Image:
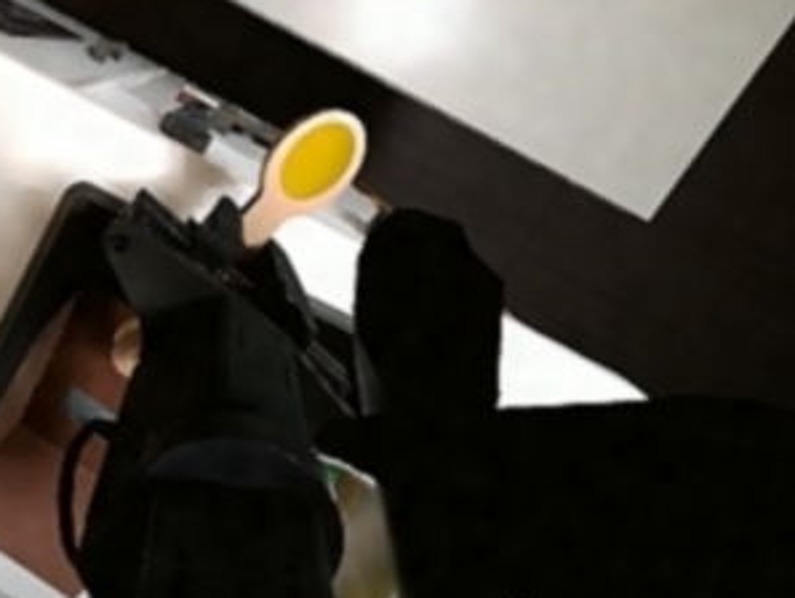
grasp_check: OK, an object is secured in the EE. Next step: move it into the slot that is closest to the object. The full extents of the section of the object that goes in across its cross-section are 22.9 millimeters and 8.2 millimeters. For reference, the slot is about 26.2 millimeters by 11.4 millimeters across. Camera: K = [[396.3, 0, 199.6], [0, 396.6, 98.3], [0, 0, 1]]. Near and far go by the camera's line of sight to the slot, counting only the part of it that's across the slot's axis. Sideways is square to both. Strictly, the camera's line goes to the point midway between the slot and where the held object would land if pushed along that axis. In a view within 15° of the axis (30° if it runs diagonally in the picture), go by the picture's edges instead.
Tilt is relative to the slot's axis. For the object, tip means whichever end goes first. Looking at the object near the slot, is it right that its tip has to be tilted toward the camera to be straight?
No
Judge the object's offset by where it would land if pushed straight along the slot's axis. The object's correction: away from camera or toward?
Toward the camera.
